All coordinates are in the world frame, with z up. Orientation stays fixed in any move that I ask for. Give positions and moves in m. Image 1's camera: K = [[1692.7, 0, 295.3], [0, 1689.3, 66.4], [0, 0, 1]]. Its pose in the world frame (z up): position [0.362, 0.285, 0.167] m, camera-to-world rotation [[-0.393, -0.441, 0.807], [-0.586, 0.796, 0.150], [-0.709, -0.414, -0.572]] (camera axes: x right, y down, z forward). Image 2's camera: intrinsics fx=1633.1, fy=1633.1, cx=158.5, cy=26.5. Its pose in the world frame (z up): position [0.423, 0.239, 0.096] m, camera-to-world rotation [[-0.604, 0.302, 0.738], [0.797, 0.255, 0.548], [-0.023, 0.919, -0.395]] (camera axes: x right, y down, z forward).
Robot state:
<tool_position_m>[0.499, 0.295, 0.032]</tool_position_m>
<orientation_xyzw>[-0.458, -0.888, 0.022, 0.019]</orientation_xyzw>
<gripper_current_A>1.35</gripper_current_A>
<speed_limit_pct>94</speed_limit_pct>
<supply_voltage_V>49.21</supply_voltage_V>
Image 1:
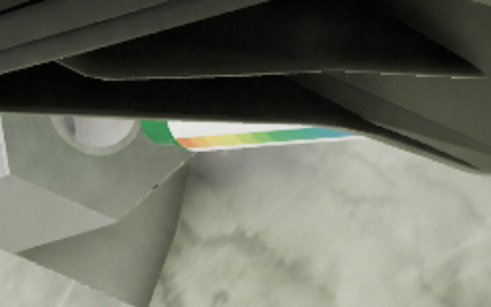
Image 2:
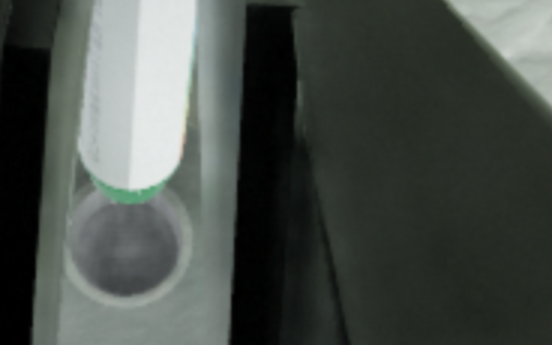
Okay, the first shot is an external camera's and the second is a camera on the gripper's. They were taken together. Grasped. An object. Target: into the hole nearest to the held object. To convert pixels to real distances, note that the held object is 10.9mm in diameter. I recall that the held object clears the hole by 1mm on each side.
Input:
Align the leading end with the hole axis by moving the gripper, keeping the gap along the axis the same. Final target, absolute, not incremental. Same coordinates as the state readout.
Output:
[0.500, 0.296, 0.039]

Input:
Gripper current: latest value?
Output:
1.35 A

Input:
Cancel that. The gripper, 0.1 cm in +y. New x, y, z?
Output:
[0.499, 0.296, 0.032]
